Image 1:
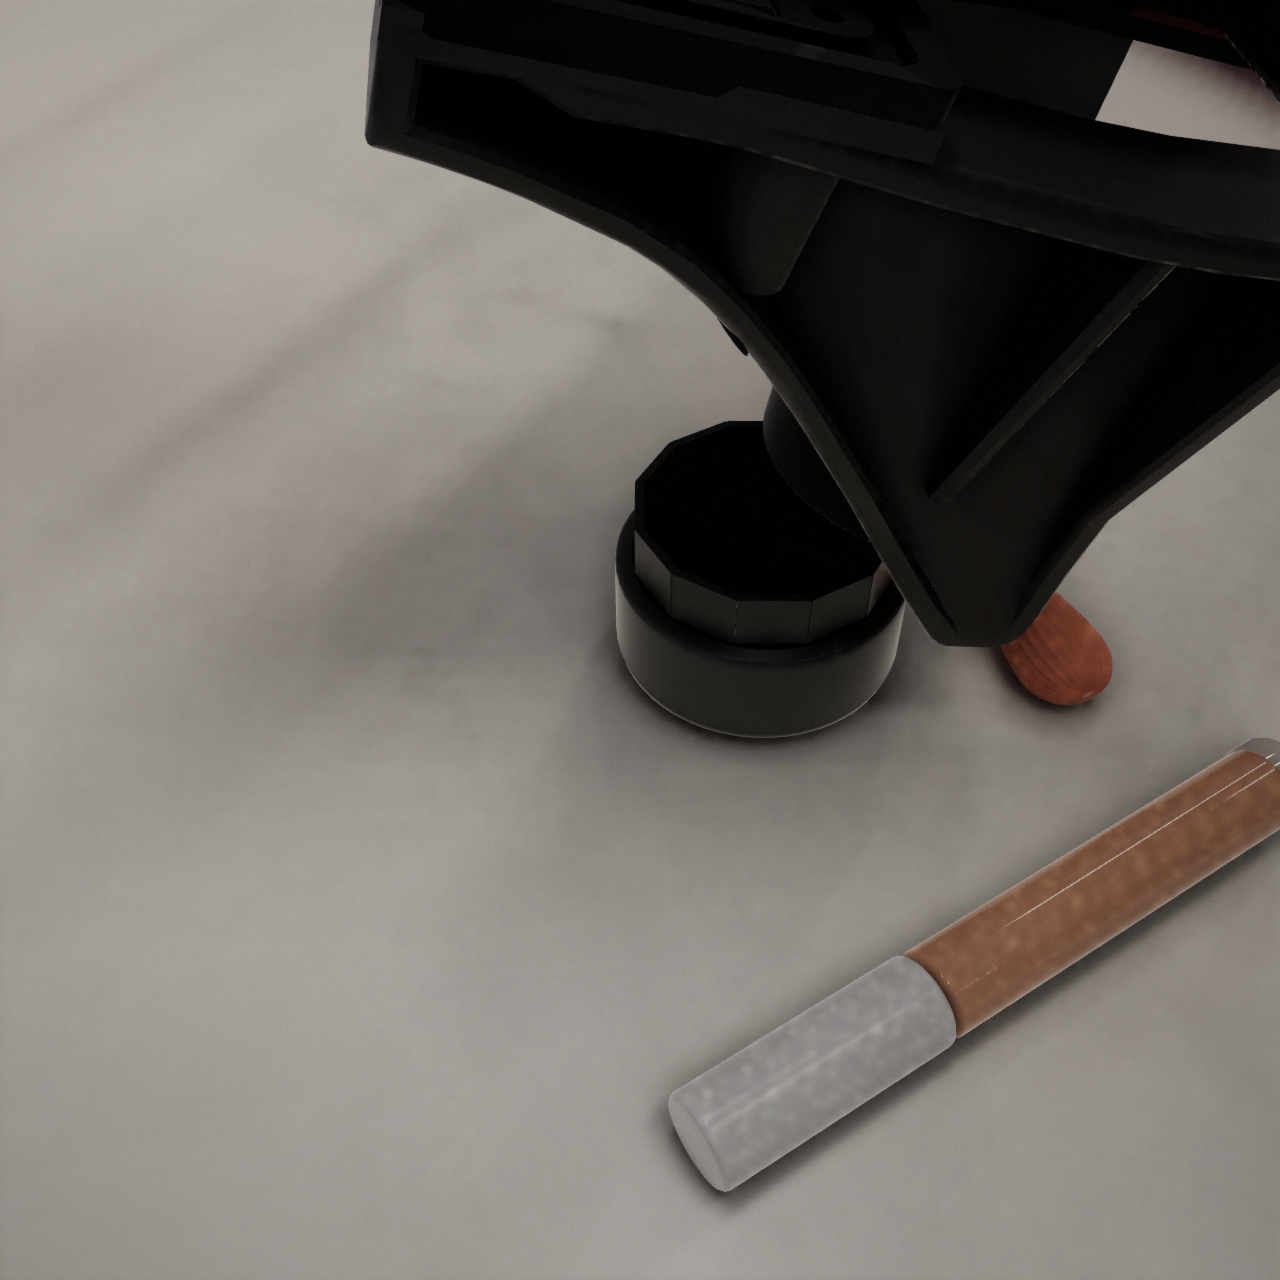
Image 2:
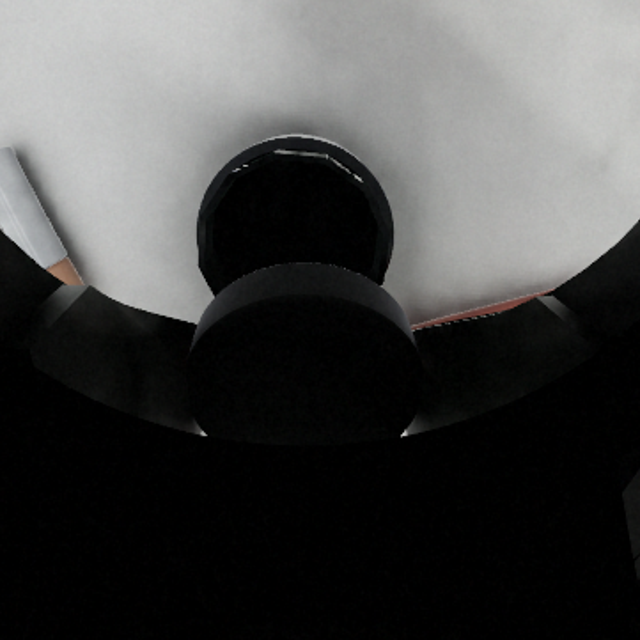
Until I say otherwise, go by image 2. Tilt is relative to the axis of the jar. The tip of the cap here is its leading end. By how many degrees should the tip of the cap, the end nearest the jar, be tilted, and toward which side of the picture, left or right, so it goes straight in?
2° to the right
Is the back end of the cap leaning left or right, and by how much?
Right, 2°
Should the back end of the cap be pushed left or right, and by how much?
Left, 2°
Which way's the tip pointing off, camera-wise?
Toward the camera.
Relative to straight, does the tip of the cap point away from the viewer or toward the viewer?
toward
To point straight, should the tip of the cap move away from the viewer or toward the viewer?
away
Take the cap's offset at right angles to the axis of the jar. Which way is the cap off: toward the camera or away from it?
Away from the camera, 22.1 mm.
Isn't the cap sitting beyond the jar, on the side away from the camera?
Yes
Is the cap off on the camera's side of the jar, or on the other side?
the other side
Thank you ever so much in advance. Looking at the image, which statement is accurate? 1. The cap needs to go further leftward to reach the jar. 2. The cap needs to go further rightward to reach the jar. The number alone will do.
1
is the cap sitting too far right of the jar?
yes
